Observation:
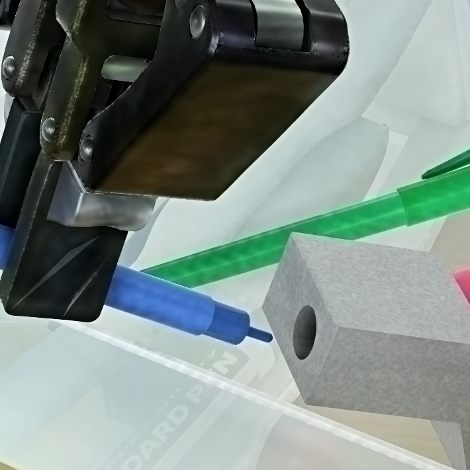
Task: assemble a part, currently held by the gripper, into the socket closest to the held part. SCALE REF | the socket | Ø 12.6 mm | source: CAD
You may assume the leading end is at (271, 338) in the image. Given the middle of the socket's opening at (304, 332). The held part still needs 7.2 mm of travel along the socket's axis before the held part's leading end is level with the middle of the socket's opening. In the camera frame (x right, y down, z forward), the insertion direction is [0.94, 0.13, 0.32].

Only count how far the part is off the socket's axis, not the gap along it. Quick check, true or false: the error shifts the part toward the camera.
False
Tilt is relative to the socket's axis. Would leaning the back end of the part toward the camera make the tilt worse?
Yes
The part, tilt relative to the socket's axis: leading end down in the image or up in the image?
down
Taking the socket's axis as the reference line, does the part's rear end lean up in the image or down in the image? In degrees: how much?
up, 9 degrees
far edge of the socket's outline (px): (293, 331)
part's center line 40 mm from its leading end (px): (129, 290)
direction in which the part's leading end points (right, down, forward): [0.82, 0.28, 0.51]
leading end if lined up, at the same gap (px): (275, 328)
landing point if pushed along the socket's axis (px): (300, 342)
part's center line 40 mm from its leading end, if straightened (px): (106, 317)
